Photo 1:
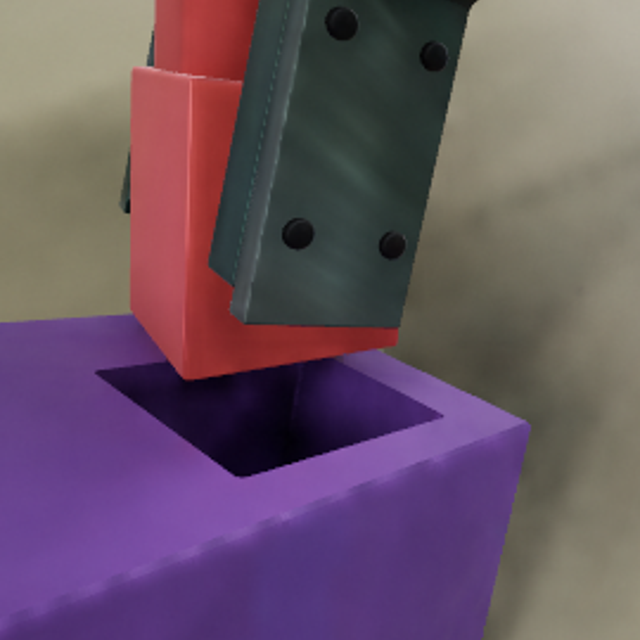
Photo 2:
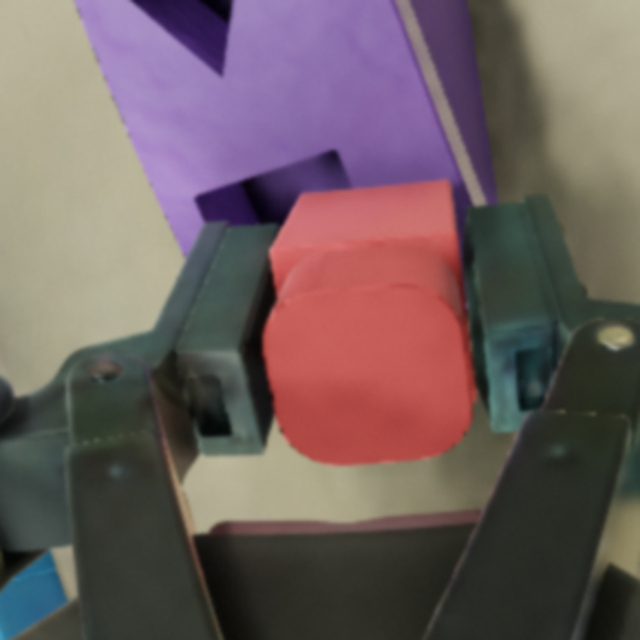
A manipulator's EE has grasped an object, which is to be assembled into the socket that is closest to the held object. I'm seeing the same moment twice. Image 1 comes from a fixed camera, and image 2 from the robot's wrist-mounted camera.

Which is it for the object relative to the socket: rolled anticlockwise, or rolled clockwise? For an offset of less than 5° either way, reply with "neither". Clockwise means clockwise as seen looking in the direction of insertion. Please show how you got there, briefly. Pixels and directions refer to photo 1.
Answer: Across its leading end, its midline runs from (152, 341) to (354, 315)
Matched to the socket, that would run from (163, 350) to (341, 309)
So it's rolled about 14° clockwise
Final answer: clockwise
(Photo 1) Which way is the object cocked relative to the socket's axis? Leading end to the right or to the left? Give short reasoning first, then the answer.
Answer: Leading end at (263, 327)
10 mm back along its center line: (266, 267)
If it were straight, that would be at (273, 267)
The difference has a component of 7.8 px to the left
At about 6.72 px/mm, that's 7.8 / 6.72 = 1.2 mm
Its tail end leans asin(1.2 / 10) = 7° that way, so its leading end points to the right
Final answer: right
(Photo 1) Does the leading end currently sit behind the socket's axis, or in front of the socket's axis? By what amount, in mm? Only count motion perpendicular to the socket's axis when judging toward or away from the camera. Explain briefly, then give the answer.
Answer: Photo 1: leading end at (263, 327), socket at (279, 395)
Photo 2: leading end at (384, 260), socket at (294, 243)
Let g be the gap along the axis, d the offset away from photo 1's camera, and s the offset to the right in photo 1
s ≈ -4.0 mm
In photo 1 it looks 10.3 mm out along the axis: 0.92 g + 0.38 d + 0.01 s = 10.3
In photo 2 it looks 18.7 mm across the axis (right is positive): 1.0 d = 18.7
Solving: g = 3.5 mm, d = 18.7 mm
Final answer: 18.7 mm behind
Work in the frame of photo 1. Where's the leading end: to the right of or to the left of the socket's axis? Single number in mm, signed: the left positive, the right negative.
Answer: 4.0
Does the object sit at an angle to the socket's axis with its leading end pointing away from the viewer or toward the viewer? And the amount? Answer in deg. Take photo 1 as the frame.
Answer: 3° away
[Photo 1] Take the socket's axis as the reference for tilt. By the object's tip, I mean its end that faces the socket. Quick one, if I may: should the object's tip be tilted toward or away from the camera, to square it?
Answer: Toward
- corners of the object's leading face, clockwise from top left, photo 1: (128, 309), (316, 290), (399, 345), (183, 381)
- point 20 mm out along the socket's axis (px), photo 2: (281, 285)
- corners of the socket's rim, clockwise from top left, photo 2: (192, 196), (336, 148), (395, 287), (256, 329)
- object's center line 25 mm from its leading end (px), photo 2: (378, 301)
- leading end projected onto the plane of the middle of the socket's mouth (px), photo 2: (384, 253)
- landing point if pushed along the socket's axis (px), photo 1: (259, 347)
